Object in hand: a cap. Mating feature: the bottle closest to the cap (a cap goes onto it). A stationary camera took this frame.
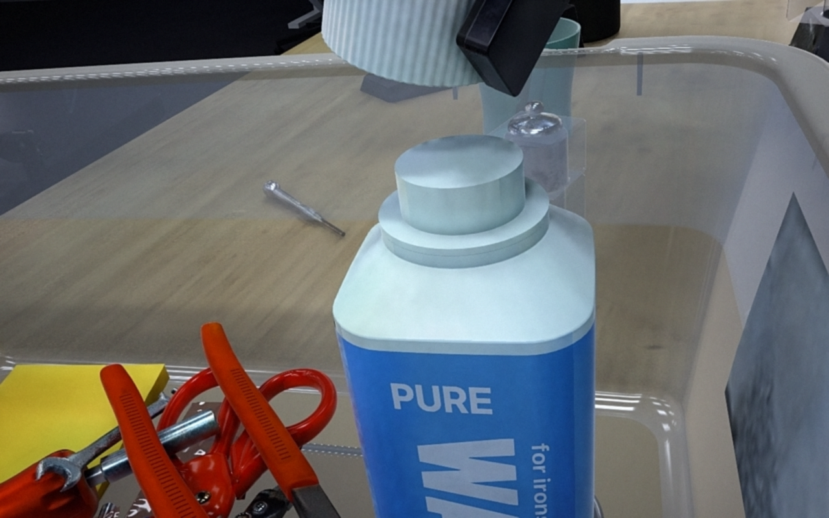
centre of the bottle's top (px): (458, 159)
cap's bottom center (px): (415, 43)
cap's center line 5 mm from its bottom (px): (419, 21)
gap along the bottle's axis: 22.7 mm
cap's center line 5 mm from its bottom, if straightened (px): (412, 20)
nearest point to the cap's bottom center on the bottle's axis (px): (448, 55)
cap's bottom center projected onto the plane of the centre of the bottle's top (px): (427, 141)
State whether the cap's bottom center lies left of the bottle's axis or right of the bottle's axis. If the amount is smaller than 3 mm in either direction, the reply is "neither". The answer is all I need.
left
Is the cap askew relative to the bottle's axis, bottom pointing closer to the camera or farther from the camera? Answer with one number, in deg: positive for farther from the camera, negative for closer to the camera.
+9
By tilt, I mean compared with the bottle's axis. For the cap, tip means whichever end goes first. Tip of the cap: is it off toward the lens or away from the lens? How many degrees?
Away from the lens, 9°
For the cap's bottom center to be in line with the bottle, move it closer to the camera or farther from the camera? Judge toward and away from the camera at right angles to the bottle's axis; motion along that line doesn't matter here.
closer
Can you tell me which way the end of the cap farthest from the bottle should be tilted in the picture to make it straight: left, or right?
Left
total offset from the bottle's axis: 13.9 mm
